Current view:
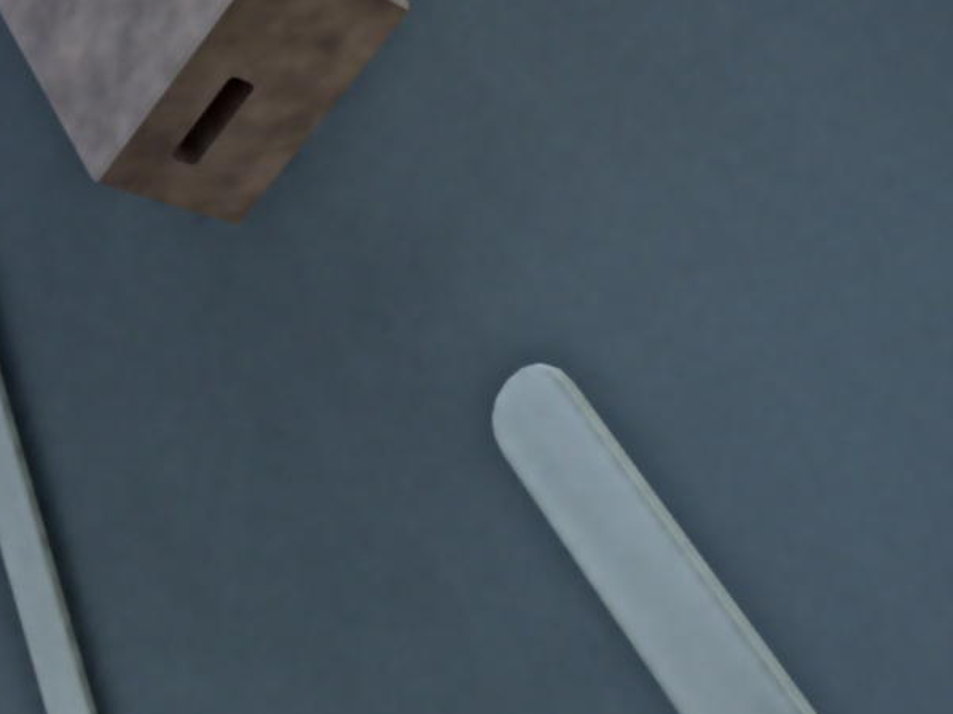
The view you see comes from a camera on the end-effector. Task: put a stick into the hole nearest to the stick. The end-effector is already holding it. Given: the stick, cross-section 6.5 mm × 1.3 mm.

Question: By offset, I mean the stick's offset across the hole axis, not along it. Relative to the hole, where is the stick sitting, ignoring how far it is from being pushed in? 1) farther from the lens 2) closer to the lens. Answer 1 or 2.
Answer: 1
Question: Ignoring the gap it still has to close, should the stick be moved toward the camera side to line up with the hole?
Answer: Yes
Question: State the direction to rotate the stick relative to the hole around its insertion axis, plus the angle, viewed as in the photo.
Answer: clockwise, 8°
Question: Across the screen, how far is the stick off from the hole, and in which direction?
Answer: 7 mm to the right
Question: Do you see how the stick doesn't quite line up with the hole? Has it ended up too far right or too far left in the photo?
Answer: It's ended up too far right.
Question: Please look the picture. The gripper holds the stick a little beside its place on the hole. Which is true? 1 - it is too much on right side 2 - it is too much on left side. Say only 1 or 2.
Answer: 1
